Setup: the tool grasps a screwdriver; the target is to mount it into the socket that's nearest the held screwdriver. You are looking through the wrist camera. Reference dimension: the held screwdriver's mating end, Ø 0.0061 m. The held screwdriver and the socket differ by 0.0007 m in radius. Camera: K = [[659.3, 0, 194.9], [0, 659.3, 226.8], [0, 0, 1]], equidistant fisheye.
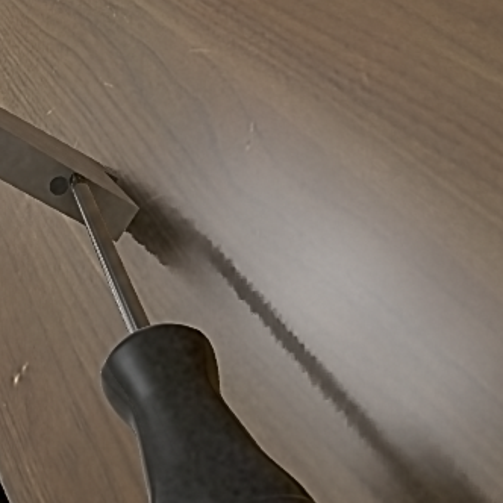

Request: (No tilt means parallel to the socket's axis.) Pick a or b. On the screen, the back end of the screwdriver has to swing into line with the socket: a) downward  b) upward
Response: b

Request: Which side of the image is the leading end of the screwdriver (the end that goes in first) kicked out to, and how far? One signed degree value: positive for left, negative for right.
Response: -5°

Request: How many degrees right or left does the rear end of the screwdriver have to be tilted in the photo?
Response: 5° right.

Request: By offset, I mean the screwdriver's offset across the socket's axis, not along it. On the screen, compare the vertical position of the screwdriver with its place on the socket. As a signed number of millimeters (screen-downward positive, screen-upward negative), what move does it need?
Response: +4 mm

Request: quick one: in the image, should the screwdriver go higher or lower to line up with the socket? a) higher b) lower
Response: b

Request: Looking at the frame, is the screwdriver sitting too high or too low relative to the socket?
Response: Too high

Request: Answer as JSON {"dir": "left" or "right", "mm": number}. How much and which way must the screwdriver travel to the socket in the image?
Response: {"dir": "left", "mm": 6}

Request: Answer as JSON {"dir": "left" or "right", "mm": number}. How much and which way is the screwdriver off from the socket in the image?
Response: {"dir": "right", "mm": 6}

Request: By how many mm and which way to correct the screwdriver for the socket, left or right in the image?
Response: 6 mm left
